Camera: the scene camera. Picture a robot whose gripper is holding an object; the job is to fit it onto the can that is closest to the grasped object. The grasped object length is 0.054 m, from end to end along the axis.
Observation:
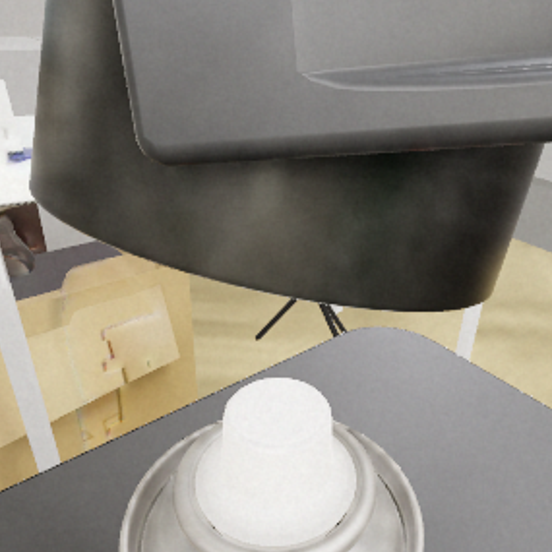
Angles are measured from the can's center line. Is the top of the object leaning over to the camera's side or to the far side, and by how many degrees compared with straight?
To the far side, 10.4 degrees.
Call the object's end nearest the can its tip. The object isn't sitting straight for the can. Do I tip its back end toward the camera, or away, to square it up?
Toward
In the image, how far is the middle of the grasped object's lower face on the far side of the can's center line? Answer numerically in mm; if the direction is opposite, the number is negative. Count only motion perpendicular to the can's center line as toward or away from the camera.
-1.3
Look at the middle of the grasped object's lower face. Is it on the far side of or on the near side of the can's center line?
Near side
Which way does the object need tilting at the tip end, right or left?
Right
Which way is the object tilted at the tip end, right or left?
Left
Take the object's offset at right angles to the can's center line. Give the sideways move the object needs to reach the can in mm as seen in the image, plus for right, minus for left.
+0.8 mm
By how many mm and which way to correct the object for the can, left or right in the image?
0.8 mm right
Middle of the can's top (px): (278, 408)
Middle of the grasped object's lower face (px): (276, 223)
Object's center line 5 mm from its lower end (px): (285, 182)
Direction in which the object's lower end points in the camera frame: [-0.24, 0.92, 0.29]
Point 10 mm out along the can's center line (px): (280, 354)
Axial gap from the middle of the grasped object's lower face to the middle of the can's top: 30.2 mm
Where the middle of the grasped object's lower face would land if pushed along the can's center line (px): (273, 414)
